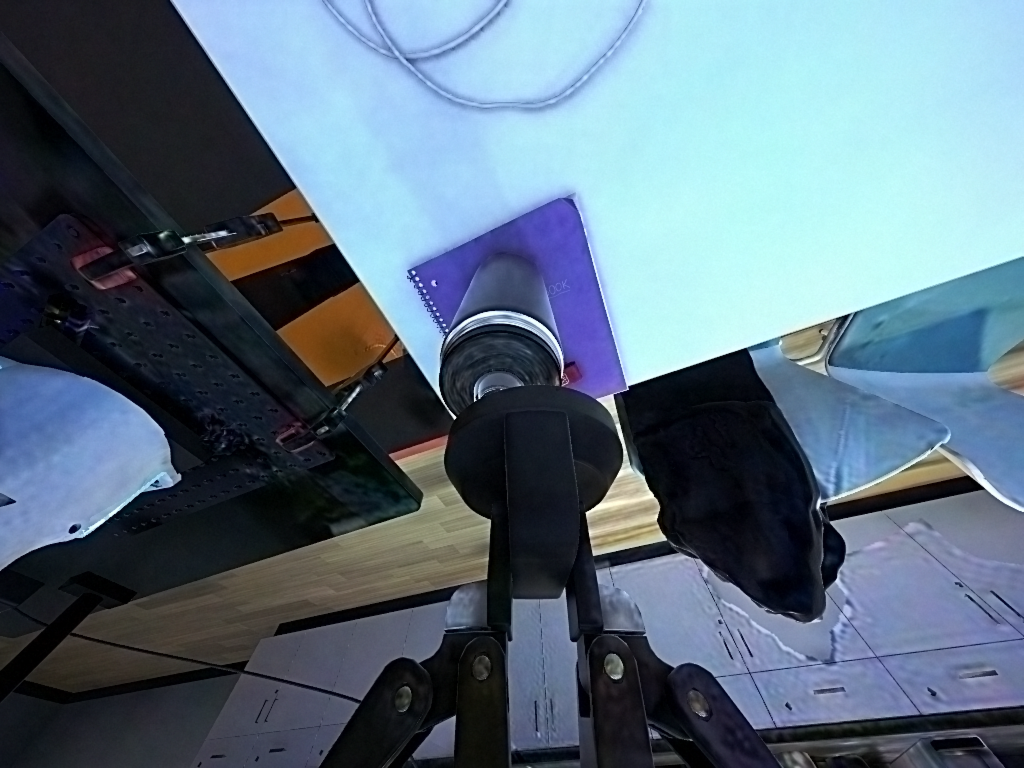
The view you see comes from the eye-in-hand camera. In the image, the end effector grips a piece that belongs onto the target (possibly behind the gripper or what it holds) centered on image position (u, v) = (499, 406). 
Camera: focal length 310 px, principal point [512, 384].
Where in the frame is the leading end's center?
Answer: [531, 444]

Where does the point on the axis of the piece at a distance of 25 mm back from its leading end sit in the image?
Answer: [534, 495]

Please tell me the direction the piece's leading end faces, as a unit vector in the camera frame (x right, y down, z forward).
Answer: [-0.01, -0.67, 0.74]

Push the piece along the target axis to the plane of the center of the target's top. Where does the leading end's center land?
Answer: [529, 401]

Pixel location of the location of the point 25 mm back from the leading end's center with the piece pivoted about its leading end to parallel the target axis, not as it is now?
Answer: [534, 489]

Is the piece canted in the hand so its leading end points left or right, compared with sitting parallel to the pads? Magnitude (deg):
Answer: 1 degree left

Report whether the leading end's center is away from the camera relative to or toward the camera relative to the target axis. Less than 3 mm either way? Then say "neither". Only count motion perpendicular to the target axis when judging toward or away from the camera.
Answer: toward

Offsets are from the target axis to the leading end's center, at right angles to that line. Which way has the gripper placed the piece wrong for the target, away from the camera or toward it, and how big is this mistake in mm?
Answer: Toward the camera, 3.7 mm.

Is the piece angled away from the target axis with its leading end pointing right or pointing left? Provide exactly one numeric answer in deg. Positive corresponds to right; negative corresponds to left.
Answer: -1

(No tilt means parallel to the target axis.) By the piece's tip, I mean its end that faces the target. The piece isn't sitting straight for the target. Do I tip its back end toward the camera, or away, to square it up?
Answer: Toward

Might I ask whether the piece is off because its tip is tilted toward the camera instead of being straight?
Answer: Yes
